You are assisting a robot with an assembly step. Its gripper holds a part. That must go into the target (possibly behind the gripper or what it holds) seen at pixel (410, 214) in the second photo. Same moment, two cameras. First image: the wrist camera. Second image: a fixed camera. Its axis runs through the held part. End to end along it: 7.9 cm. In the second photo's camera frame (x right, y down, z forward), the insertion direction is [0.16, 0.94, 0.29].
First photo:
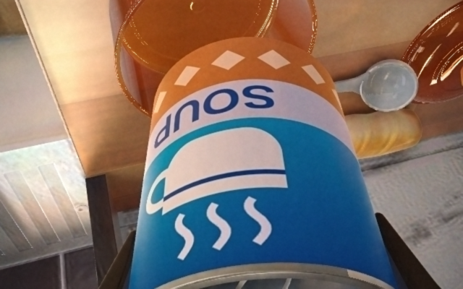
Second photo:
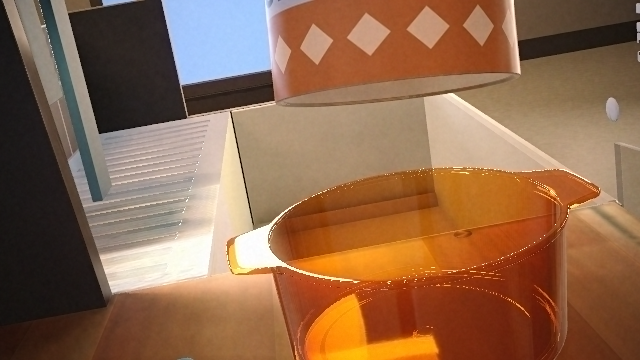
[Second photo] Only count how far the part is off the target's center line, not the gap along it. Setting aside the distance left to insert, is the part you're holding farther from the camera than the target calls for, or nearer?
Farther
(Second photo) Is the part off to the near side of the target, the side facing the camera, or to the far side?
far
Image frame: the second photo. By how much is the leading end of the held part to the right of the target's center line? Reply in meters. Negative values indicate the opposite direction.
0.0005
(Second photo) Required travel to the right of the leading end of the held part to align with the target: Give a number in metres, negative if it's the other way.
-0.0005
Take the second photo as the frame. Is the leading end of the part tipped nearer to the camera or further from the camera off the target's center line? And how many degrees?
Nearer, 16°
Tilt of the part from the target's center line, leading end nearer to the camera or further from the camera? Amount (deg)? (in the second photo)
Nearer, 16°
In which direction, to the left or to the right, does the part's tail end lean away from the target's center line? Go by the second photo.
Right
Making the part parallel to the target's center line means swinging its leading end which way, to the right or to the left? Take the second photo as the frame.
Right
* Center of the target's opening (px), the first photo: (221, 56)
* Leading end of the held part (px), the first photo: (245, 115)
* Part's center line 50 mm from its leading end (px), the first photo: (255, 235)
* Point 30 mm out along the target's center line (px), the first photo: (243, 106)
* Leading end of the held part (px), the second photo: (395, 92)
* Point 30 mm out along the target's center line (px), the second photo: (396, 111)
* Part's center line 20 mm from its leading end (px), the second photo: (388, 17)
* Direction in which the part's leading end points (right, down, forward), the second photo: [0.11, 0.99, 0.03]
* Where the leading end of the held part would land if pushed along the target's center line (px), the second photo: (411, 213)
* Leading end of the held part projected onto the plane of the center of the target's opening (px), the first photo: (218, 55)
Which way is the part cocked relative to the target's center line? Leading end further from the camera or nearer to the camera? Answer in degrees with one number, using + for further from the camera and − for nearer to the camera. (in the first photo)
9
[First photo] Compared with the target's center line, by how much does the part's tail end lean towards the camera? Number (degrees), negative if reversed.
9
